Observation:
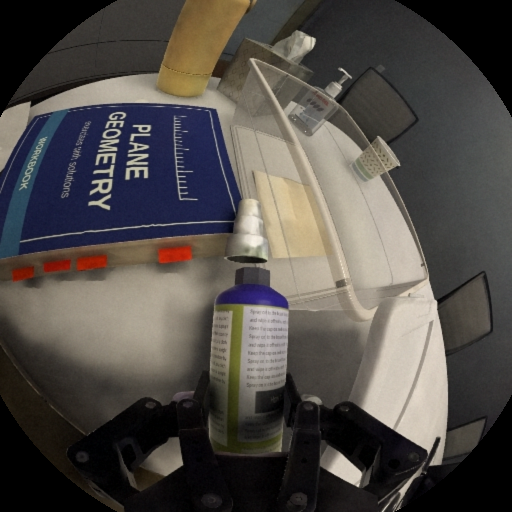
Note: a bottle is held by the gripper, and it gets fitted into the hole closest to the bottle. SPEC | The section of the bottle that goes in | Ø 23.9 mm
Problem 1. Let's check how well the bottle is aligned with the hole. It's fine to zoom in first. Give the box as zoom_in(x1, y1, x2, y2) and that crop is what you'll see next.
zoom_in(170, 220, 350, 400)
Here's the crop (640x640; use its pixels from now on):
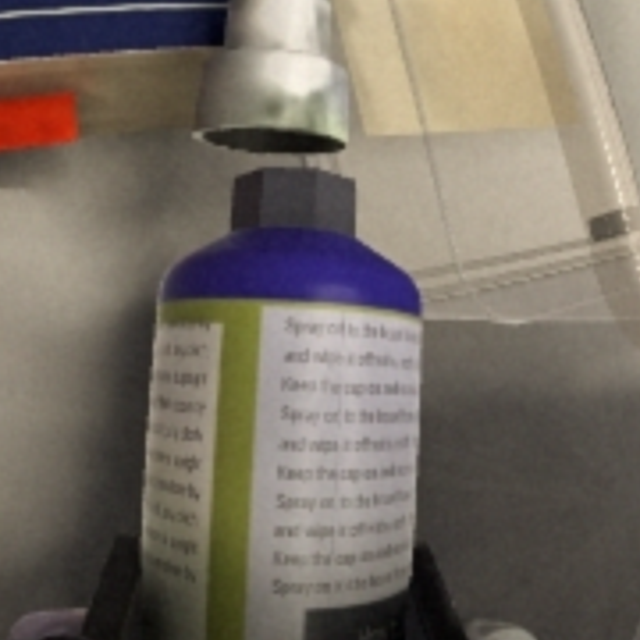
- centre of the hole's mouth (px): (269, 142)
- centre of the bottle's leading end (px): (296, 186)
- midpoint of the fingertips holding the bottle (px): (272, 574)
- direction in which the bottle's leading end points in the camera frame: [0.05, -0.93, 0.36]
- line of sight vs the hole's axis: 80°
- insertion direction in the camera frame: [0.06, -0.98, 0.20]
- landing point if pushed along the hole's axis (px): (299, 146)
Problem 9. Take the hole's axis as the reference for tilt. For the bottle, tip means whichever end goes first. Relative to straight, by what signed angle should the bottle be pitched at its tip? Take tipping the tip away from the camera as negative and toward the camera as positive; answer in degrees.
+10°
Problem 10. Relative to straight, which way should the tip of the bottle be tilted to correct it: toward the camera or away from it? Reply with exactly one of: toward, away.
toward
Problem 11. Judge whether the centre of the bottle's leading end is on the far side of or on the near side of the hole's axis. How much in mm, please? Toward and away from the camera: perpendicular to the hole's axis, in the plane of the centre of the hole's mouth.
Can't tell exactly from this view: probably between 6 mm to the near side and 12 mm to the far side. A closer look or another angle would help.
